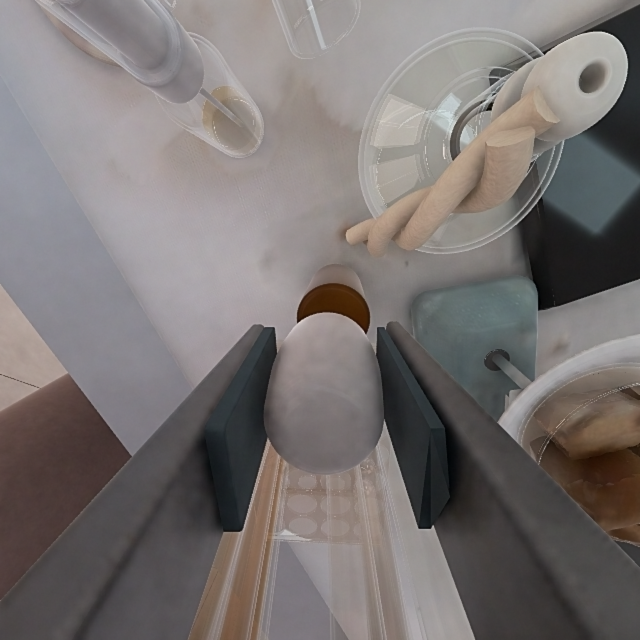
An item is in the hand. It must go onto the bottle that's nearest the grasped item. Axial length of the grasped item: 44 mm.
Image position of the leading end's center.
(327, 354)
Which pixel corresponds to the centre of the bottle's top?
(333, 321)
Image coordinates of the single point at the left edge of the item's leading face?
(284, 352)
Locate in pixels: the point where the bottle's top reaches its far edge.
(332, 353)
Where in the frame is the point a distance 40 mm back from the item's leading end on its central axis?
(323, 419)
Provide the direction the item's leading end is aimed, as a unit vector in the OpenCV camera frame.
[0.05, -0.20, 0.98]
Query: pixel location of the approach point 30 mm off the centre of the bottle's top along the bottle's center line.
(332, 353)
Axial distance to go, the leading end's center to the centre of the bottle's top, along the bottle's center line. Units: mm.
25.2 mm
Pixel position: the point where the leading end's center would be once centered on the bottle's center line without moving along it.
(333, 347)
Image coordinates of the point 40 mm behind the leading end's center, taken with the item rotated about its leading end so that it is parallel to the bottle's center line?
(321, 443)
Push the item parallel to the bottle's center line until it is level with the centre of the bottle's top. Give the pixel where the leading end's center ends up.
(328, 328)
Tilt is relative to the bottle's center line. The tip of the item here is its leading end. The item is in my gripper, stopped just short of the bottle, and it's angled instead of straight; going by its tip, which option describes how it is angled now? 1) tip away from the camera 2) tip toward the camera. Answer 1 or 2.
1
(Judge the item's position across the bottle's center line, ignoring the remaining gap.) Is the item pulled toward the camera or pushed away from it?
pushed
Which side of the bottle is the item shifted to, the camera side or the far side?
The far side, 3.0 mm.
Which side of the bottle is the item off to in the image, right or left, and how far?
Left, 1.8 mm
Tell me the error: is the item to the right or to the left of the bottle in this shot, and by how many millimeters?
To the left, 1.8 millimeters
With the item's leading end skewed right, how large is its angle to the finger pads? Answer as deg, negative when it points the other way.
+2
